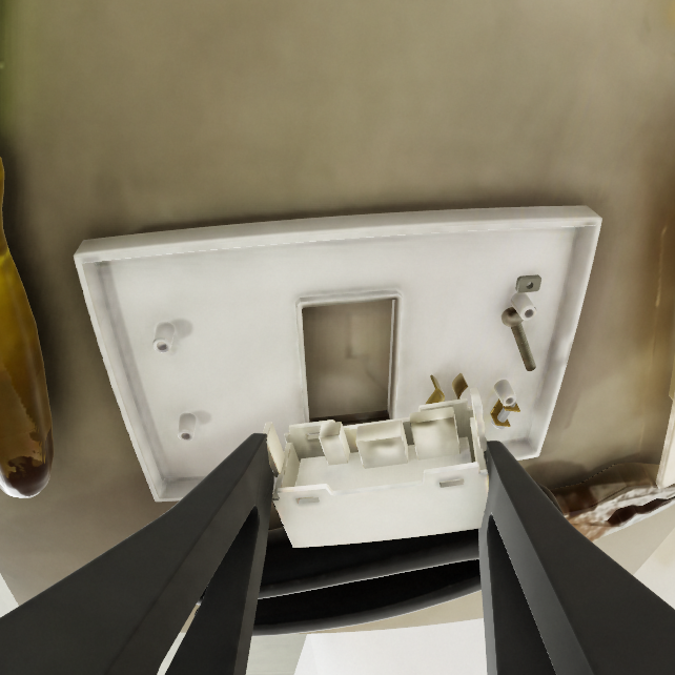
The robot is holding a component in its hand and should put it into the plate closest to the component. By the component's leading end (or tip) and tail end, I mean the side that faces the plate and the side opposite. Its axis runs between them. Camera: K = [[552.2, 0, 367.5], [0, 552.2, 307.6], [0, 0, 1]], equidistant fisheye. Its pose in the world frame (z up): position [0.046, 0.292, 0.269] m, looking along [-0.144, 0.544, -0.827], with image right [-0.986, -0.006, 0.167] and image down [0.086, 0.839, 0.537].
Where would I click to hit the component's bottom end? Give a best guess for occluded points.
(383,446)
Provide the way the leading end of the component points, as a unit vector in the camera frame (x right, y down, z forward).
[0.06, -0.42, 0.91]
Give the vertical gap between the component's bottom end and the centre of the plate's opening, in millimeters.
23.2 mm
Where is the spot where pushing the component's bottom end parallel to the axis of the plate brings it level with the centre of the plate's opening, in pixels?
(366,380)
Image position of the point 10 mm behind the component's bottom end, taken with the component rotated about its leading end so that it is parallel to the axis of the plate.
(392,480)
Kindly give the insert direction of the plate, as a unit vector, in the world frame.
[0.00, 0.00, -1.00]
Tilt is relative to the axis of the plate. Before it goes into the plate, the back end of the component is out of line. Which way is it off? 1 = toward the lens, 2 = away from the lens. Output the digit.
1
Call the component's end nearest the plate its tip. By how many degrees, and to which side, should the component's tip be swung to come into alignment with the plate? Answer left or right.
11 degrees, left
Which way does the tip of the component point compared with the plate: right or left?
Right
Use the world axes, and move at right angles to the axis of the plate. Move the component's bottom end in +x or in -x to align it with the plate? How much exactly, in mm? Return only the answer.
+x, 3.5 mm
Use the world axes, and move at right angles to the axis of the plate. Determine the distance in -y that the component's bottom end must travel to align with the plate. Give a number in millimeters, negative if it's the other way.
-0.3
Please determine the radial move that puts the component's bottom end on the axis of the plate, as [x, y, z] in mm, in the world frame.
[3.5, 0.3, 0.0]
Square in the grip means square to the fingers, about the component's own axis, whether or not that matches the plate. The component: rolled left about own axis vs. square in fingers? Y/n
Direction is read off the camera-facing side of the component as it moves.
yes
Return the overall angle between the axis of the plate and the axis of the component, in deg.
15°
